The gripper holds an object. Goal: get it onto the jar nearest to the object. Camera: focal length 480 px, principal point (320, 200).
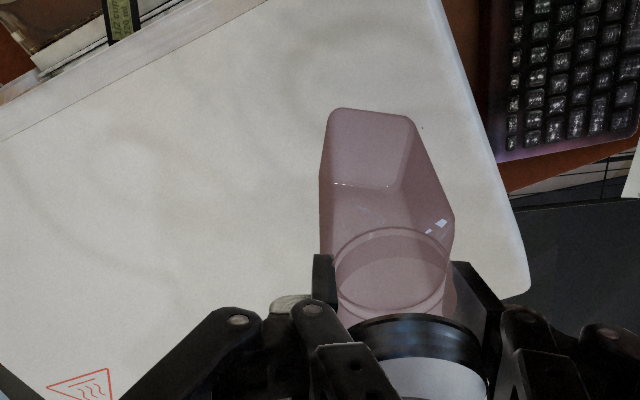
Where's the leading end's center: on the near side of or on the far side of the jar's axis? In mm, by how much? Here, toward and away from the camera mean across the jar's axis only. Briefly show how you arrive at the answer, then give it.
Leading end at (403, 356), jar at (396, 305)
Gap along the axis ≈ 13.2 mm
Pushed straight on, it lands at (398, 322)
Its miss has a component of 18.0 px to the far side
Scale that way ≈ 2.32 px/mm
Offset = 18.0 / 2.32 = 7.8 mm
Answer: far side, 7.8 mm
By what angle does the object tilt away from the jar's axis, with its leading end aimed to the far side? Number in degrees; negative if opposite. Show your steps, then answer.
Leading end at (403, 356)
10 mm back along its center line: (406, 389)
If it were straight, that would be at (407, 386)
The difference has a component of 3.8 px to the far side
At about 2.32 px/mm, that's 3.8 / 2.32 = 1.6 mm
Its tail end leans asin(1.6 / 10) = 9° that way, so its leading end points to the near side
Answer: -9
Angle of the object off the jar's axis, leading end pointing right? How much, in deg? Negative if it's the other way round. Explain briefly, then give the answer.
Leading end at (403, 356)
10 mm back along its center line: (406, 389)
If it were straight, that would be at (407, 386)
The difference has a component of 1.2 px left
At about 3.67 px/mm, that's 1.2 / 3.67 = 0.3 mm
Its tail end leans asin(0.3 / 10) = 2° that way, so its leading end points right
Answer: 2
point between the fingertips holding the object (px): (387, 284)
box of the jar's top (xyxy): [335, 257, 456, 346]
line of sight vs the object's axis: 60°
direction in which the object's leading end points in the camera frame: [0.03, -0.67, 0.74]
